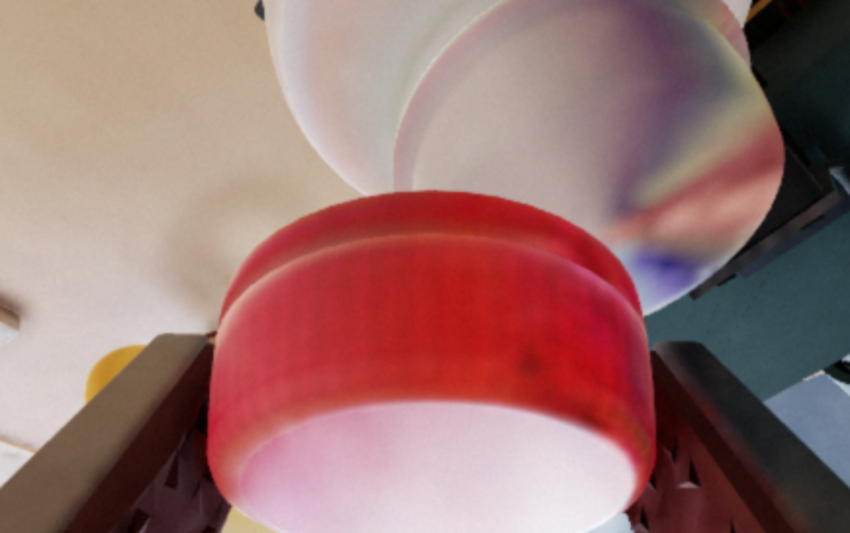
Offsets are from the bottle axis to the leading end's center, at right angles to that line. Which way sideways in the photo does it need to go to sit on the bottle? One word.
right
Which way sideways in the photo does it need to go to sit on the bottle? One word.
right
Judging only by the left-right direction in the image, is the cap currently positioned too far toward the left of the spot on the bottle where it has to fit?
Yes
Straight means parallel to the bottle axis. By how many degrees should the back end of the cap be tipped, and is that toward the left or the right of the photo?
11.2°, toward the right.
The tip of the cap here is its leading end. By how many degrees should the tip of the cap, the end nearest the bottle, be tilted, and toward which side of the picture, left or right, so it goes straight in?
11.2° to the left
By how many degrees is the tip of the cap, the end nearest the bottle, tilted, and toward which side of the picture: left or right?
11.2° to the right
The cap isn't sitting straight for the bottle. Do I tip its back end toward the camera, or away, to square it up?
Away
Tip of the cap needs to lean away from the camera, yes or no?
No
